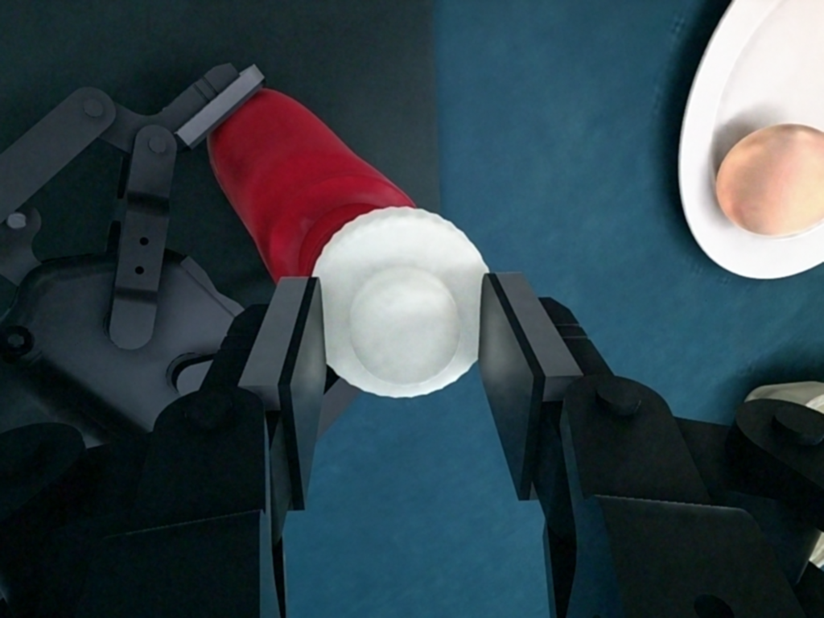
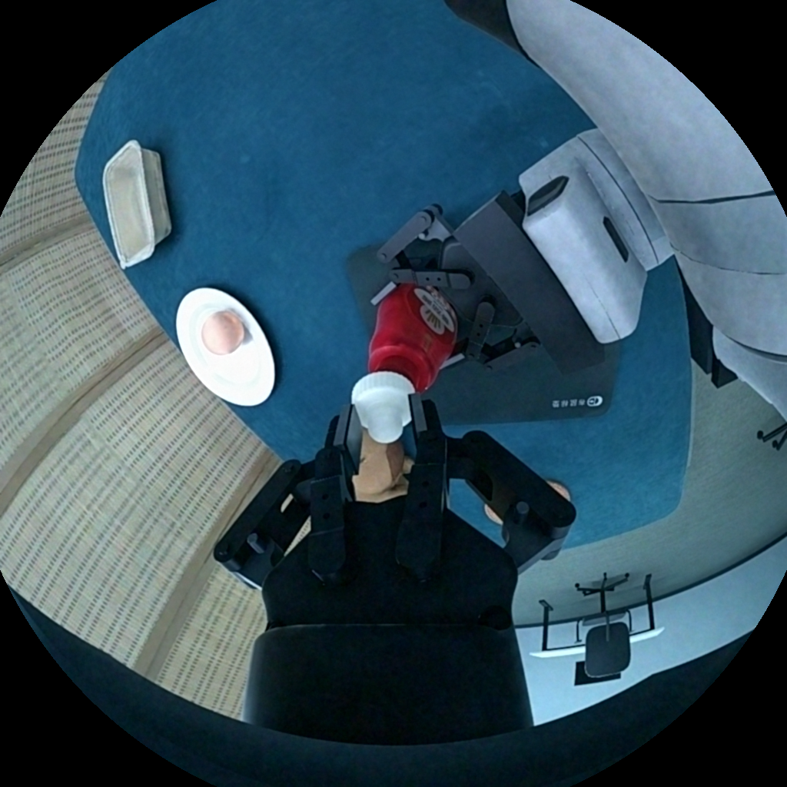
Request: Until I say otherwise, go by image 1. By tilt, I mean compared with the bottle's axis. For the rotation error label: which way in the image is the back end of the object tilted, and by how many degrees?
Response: Left, 15°
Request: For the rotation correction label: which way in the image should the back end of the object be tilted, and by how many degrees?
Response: Right, 15°
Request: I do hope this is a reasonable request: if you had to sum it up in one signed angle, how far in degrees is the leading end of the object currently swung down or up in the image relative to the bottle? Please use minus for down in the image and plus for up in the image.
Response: -8°
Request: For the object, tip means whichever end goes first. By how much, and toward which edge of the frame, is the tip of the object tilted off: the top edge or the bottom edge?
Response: 8° toward the bottom edge
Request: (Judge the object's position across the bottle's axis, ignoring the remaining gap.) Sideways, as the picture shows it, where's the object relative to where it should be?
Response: Too far right
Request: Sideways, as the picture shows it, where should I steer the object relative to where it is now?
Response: Further left
